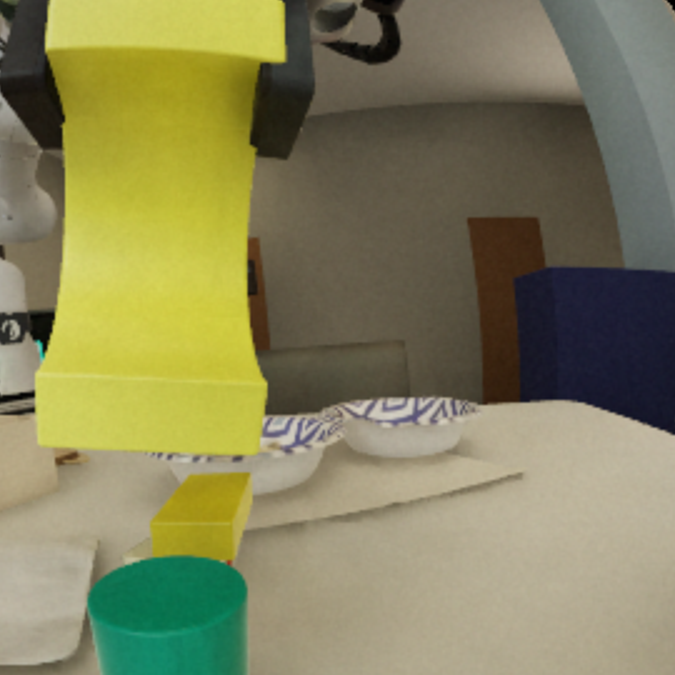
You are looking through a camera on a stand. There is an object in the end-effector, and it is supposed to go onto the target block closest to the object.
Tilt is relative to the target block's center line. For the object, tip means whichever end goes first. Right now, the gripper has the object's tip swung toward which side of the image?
Left
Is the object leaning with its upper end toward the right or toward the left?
Its upper end is leaning toward the right.
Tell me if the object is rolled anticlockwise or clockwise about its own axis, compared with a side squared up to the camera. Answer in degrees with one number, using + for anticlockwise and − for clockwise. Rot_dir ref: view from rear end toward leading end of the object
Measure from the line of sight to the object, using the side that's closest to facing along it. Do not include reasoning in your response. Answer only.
1
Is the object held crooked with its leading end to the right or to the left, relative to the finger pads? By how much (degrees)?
Right, 1 degree
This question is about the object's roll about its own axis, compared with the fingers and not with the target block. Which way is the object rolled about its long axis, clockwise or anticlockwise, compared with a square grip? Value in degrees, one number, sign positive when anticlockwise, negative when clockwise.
7
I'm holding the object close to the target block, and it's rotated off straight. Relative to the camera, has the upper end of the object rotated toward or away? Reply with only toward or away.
toward
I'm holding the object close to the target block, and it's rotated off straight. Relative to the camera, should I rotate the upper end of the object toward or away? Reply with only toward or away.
away
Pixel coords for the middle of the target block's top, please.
(166, 587)
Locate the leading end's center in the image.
(148, 415)
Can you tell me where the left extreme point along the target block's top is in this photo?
(85, 594)
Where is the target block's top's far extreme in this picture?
(162, 554)
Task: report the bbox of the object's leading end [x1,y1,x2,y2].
[36, 385, 259, 457]
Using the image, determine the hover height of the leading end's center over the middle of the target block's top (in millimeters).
30.7 mm
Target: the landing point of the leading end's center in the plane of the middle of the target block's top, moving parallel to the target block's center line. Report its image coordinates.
(166, 588)
